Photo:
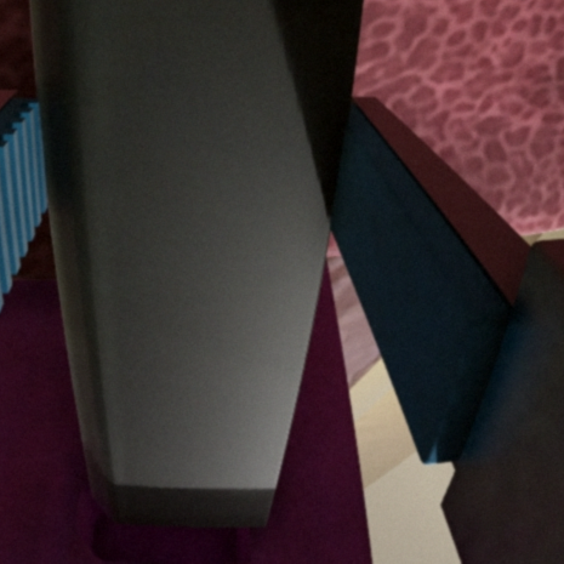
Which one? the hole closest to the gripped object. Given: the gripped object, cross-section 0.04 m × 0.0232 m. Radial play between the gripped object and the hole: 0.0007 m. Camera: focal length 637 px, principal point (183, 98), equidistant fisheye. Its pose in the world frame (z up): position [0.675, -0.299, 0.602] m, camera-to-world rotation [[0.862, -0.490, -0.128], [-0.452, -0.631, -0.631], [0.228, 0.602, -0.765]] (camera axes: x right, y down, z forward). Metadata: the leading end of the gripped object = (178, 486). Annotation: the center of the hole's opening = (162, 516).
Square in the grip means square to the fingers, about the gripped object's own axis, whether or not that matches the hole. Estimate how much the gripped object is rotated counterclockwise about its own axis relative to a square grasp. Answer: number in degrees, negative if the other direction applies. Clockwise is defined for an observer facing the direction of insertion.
0

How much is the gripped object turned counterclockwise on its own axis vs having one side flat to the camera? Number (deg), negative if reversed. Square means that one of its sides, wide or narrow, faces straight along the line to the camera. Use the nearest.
-1

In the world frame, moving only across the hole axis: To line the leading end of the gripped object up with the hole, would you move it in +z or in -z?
+z

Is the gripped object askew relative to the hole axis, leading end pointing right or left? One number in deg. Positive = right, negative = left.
0

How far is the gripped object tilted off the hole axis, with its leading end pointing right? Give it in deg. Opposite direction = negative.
0

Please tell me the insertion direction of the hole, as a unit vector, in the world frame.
[-0.48, -0.88, 0.00]

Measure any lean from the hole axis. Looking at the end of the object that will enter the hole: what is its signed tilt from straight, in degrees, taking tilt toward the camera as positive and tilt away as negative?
13°

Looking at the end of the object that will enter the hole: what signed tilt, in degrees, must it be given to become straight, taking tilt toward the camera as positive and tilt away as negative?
-13°

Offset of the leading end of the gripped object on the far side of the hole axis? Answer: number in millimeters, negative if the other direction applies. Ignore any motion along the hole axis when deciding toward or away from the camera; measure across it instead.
5.8

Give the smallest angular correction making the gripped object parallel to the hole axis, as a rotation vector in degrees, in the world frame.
[11, -6, 3]

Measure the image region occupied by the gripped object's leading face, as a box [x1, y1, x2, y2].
[92, 446, 266, 528]

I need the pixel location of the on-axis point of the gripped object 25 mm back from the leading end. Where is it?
(179, 428)

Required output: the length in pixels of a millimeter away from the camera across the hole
3.8

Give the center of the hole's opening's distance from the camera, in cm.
16.4 cm

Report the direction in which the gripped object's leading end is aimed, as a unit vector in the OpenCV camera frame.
[-0.02, 0.90, 0.43]

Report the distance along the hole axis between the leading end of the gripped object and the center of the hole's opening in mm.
Hard to tell from nearly end-on: probably 0 to 16 mm. A look from the side would settle it.

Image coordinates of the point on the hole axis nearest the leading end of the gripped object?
(162, 508)

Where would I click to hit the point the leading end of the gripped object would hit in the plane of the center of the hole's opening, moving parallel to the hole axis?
(178, 494)
